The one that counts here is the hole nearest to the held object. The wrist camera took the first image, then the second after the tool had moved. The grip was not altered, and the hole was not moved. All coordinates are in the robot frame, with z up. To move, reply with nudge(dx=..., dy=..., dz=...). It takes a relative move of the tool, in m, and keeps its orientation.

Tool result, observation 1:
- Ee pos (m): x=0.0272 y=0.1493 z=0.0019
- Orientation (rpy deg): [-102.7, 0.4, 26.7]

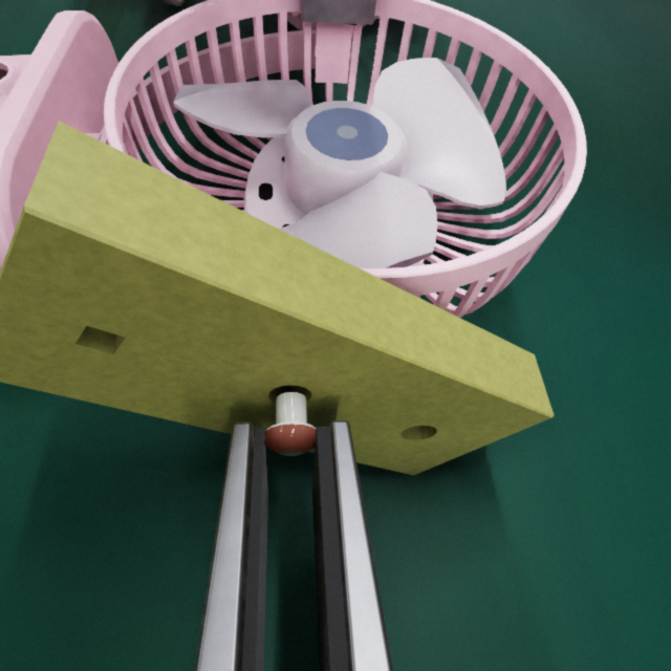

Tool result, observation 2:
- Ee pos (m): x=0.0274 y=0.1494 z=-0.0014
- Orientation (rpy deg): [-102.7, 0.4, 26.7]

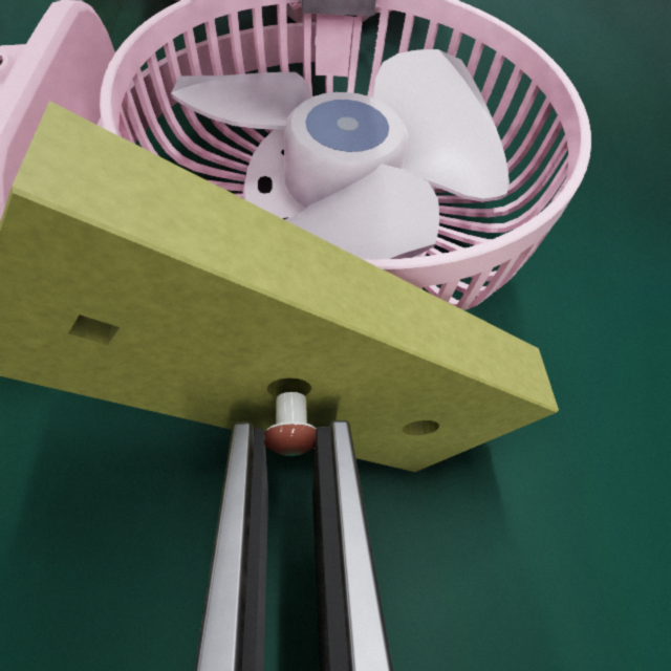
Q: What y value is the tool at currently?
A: 0.1494 m

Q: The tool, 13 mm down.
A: nudge(dx=0.0000, dy=0.0000, dz=-0.0130)
